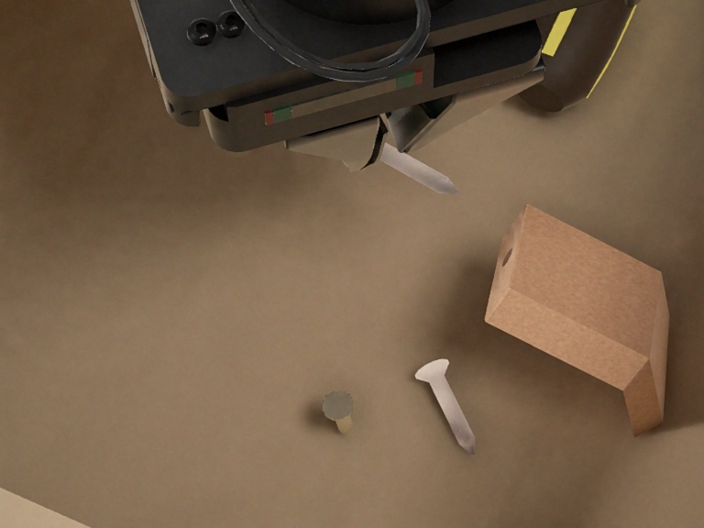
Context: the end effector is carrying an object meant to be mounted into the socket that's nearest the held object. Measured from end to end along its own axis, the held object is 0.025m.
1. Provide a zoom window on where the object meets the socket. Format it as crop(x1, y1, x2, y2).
crop(320, 90, 570, 340)
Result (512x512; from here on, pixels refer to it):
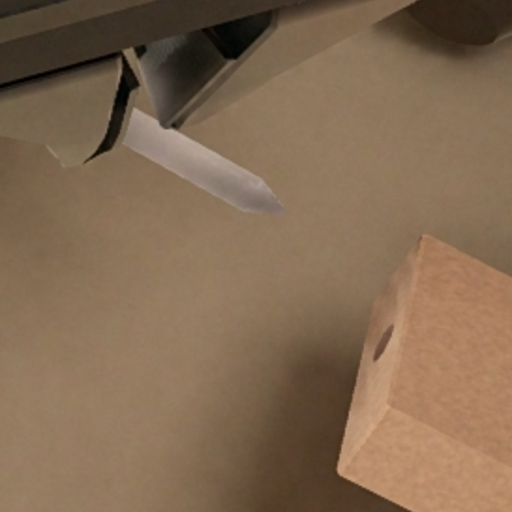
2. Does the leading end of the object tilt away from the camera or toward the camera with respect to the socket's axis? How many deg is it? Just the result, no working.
toward, 14°
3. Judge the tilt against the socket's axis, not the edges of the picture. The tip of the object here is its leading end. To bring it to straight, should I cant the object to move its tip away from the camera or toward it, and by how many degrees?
Tip away from the camera, 14°
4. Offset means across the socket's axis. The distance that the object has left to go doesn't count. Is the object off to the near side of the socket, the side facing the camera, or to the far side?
near
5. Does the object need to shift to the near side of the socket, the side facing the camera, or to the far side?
far
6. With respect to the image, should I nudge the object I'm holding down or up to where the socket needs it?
down
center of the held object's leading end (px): [284, 212]
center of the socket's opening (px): [383, 342]
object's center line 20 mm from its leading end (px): [134, 129]
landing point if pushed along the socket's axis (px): [422, 283]
